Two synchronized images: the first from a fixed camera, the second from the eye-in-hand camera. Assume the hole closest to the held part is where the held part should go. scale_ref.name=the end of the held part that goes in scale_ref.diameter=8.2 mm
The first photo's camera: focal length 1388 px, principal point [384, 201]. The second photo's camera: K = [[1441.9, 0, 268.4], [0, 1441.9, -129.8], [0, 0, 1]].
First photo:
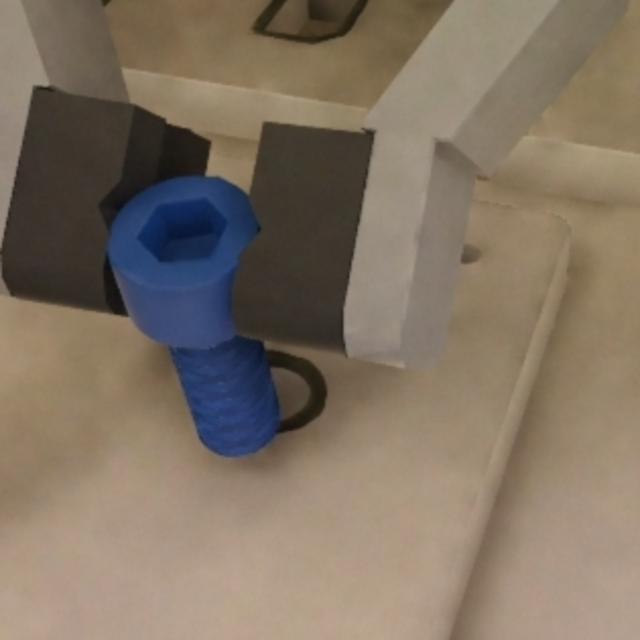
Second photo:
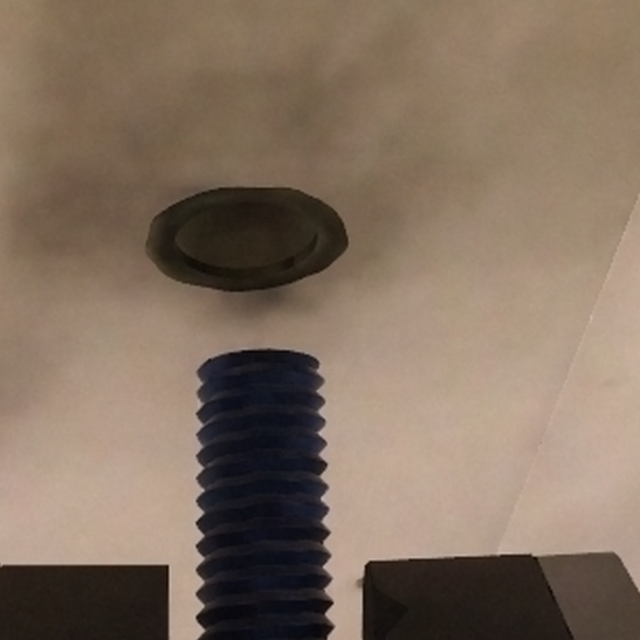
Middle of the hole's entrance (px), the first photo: [266, 391]
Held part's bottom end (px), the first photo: [240, 424]
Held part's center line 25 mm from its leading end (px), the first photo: [190, 254]
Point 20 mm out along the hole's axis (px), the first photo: [255, 239]
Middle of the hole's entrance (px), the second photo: [246, 241]
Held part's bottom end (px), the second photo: [260, 366]
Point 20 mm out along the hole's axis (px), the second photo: [267, 579]
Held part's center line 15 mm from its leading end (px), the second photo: [267, 627]
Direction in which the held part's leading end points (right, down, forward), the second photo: [-0.03, -0.83, 0.56]
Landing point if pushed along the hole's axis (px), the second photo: [256, 310]
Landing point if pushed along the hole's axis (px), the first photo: [243, 453]

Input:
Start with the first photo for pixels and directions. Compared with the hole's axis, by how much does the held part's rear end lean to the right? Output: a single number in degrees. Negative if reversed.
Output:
-6

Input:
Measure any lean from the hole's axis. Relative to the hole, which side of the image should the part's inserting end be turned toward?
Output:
Left

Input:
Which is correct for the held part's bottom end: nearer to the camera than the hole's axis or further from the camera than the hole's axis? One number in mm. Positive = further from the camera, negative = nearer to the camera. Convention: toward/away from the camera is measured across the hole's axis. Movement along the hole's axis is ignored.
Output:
-8.2

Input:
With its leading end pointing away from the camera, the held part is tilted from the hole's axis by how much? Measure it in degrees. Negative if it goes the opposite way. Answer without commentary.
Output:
10

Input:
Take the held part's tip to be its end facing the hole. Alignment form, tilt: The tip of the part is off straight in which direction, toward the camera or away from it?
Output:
The tip is off straight by 10° away from the camera.
